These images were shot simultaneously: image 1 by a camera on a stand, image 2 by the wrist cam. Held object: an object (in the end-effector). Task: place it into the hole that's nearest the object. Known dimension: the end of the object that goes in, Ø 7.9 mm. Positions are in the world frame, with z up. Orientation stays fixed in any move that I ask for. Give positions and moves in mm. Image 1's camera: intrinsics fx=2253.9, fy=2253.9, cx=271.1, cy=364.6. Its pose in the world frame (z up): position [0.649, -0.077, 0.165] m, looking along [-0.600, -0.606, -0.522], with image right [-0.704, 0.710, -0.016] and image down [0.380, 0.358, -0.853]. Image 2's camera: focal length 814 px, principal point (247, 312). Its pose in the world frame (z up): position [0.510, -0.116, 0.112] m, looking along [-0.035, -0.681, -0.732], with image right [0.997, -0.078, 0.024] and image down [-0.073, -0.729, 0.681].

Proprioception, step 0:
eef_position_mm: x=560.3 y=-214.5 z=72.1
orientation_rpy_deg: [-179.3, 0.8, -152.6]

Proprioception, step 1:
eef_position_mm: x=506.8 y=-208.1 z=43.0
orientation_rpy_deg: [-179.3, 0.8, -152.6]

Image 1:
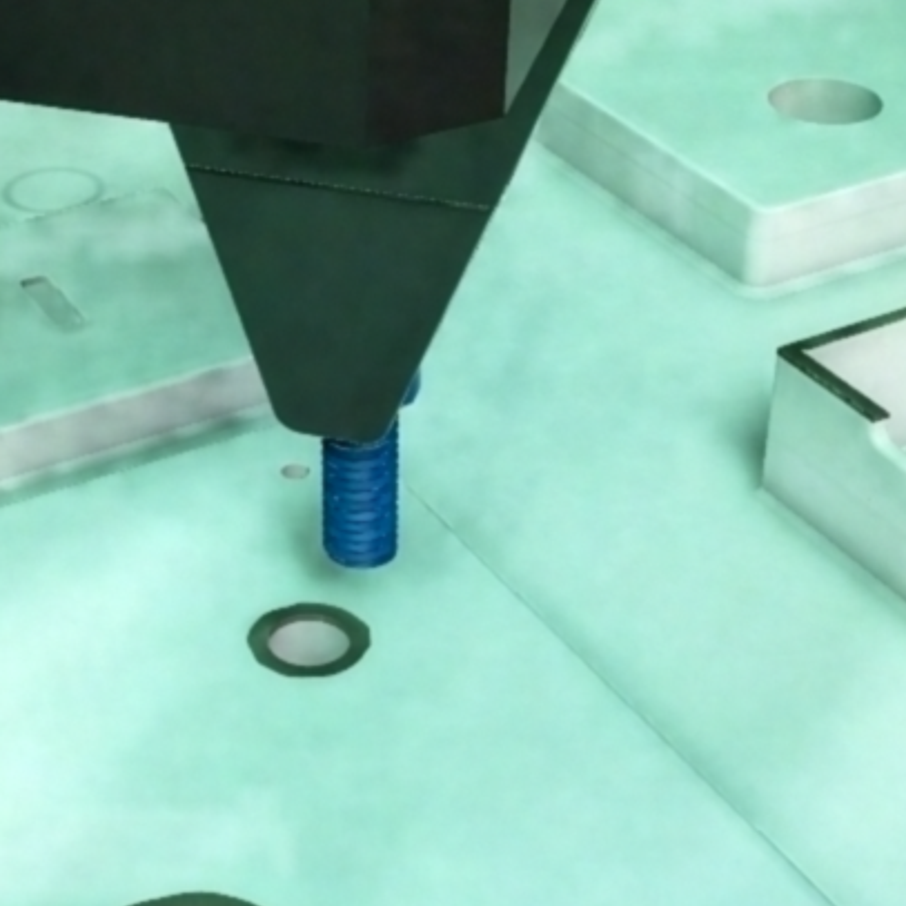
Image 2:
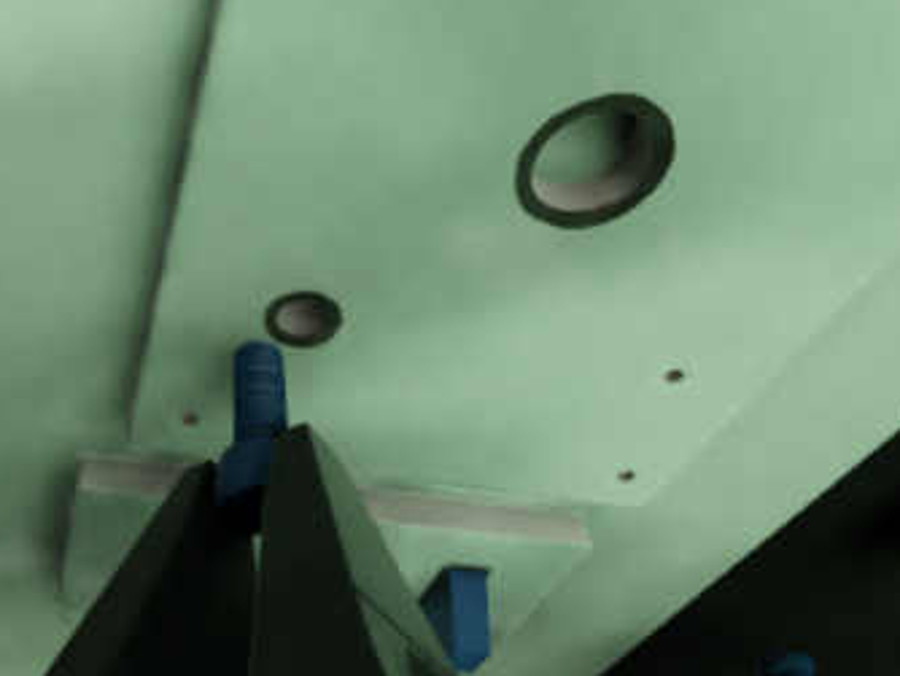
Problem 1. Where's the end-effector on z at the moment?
43.0 mm
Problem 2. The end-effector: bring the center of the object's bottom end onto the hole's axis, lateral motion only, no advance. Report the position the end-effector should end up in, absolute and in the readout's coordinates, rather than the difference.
x=514.4 y=-208.4 z=43.0
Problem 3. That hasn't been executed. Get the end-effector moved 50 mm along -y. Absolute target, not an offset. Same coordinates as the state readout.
x=506.8 y=-258.1 z=43.0
